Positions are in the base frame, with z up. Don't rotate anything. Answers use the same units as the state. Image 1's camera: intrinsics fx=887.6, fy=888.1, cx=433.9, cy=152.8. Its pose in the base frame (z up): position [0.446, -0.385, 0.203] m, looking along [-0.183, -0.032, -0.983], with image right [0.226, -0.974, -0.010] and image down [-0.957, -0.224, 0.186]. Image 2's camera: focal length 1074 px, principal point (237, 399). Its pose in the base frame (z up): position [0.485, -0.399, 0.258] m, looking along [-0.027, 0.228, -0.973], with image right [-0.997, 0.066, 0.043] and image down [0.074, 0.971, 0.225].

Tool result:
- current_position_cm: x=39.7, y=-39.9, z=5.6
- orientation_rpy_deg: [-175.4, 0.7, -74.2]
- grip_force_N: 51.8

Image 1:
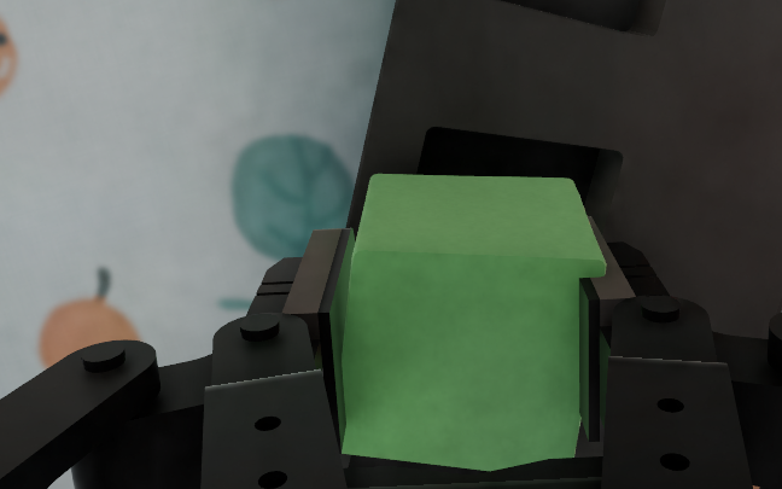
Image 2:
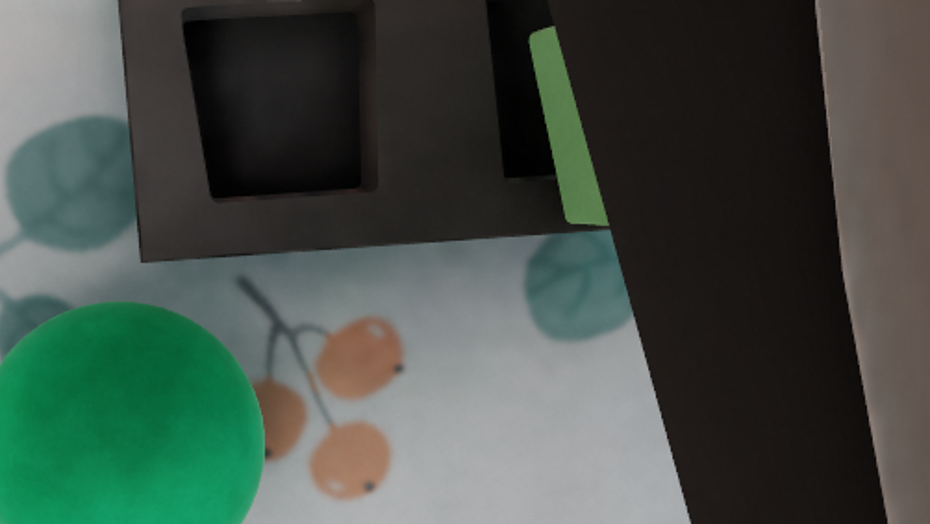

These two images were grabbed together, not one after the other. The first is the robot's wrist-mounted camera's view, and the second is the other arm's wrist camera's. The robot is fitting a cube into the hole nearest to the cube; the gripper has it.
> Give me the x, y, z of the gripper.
x=39.7, y=-39.9, z=5.6
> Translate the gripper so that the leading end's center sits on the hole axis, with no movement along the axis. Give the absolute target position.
x=40.4, y=-40.6, z=5.6
